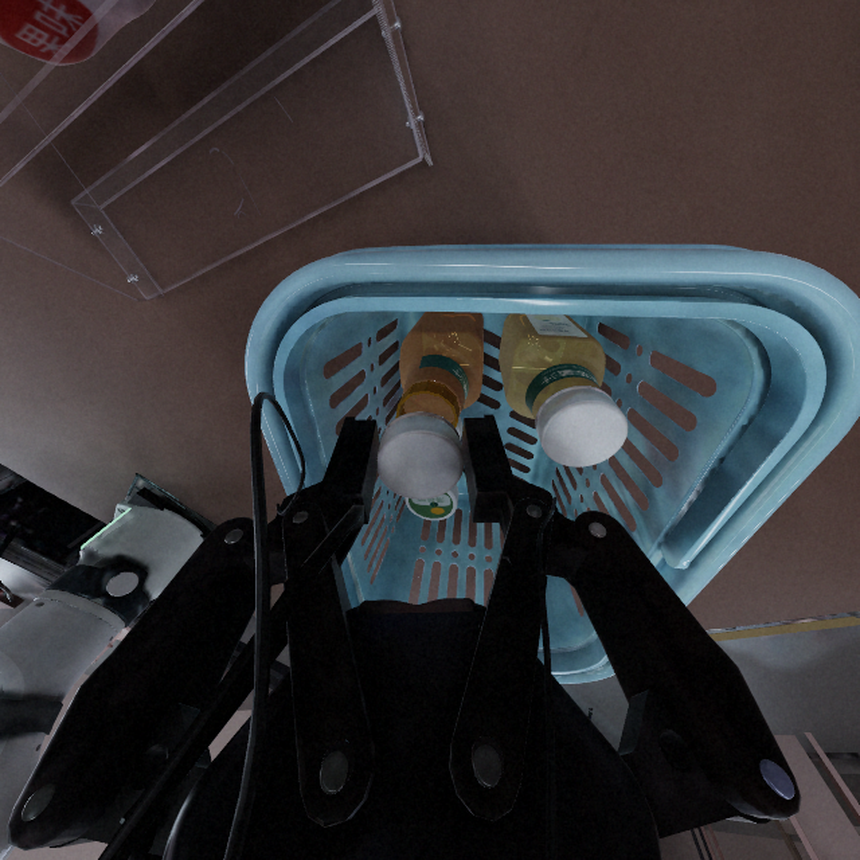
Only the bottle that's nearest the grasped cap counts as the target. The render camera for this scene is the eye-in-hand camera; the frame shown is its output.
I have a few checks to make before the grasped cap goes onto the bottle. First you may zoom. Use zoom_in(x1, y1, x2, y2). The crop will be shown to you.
zoom_in(340, 340, 480, 480)
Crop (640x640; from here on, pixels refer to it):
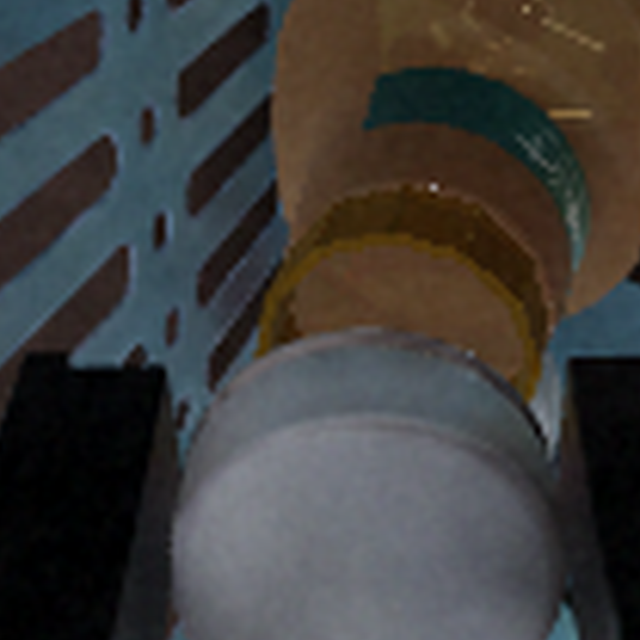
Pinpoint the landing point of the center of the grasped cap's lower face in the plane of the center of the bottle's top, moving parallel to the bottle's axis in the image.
(394, 408)
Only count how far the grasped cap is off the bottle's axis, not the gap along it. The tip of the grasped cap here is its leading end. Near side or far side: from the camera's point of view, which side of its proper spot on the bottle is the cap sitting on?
Far side
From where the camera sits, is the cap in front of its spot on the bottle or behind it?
behind
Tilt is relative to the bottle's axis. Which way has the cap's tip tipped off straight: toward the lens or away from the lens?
Away from the lens, by 4°.
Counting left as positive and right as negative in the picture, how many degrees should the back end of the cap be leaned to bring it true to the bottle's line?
9°
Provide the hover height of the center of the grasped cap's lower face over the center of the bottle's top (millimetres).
16
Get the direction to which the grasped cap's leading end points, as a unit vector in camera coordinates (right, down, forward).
[-0.02, -0.52, 0.86]
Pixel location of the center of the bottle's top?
(396, 364)
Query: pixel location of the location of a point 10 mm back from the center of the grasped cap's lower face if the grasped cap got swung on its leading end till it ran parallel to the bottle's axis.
(352, 547)
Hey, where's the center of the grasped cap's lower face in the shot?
(369, 489)
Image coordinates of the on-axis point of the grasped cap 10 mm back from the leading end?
(368, 546)
